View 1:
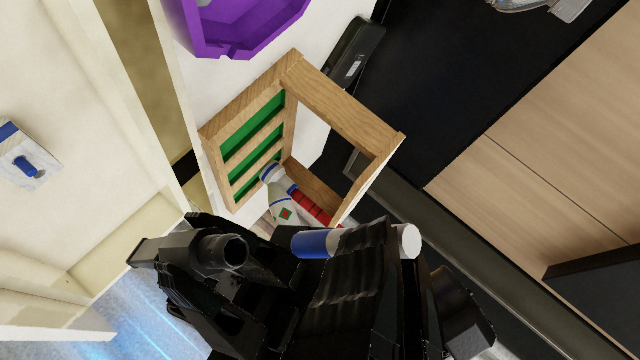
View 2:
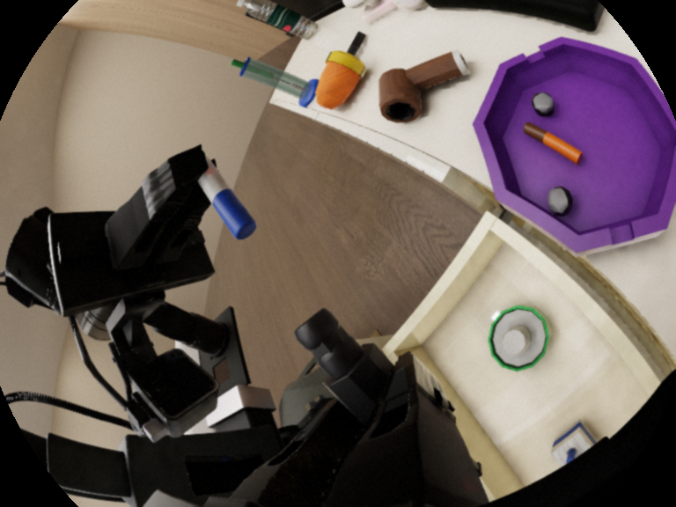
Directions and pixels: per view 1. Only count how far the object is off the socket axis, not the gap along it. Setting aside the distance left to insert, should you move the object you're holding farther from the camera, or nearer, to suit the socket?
Nearer
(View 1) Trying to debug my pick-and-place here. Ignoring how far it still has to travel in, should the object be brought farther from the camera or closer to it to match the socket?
Closer
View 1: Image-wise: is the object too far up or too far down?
Too far up
